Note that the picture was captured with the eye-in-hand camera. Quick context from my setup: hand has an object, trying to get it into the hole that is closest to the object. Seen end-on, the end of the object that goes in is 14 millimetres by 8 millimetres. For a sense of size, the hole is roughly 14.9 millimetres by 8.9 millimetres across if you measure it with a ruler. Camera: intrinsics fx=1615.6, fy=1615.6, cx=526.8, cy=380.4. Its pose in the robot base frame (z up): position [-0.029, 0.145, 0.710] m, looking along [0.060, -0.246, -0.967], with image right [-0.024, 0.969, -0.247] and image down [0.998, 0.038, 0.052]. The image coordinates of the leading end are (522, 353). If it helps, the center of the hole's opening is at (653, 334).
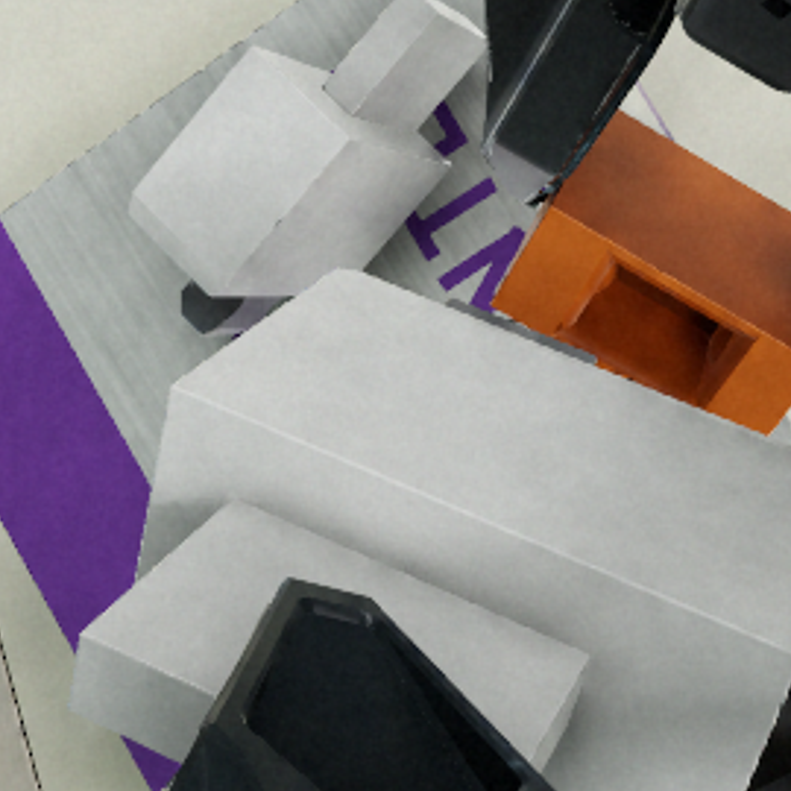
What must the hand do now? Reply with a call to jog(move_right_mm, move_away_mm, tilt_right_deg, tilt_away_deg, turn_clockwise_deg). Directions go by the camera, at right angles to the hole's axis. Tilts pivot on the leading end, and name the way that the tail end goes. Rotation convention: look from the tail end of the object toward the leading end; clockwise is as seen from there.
jog(10.9, 7.5, 9, 8, 14)
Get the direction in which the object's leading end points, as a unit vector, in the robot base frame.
[-0.32, 0.09, -0.94]
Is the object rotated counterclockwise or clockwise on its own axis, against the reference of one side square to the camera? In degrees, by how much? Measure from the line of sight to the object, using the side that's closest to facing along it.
24° counterclockwise
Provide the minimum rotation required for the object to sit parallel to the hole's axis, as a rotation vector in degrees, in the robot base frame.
[-5, 10, 3]
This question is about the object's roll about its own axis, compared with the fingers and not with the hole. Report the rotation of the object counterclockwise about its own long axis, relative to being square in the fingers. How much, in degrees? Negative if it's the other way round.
13
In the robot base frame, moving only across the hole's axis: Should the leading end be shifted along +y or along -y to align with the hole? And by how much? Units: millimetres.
7.3 mm +y
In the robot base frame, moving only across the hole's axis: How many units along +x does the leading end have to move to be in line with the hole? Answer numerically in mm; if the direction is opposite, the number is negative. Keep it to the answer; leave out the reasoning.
9.7
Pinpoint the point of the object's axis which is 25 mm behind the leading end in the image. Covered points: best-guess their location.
(412, 471)
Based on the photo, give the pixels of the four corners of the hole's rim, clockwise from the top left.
(609, 258), (747, 338), (696, 407), (562, 330)
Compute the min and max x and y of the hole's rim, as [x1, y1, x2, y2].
[562, 258, 747, 407]
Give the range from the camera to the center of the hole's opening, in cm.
16.6 cm
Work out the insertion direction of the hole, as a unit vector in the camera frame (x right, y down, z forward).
[0.23, -0.53, 0.81]
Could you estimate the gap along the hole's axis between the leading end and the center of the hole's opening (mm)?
22.4
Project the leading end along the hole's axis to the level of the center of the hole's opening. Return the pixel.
(574, 236)
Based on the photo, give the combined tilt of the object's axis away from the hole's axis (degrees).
12
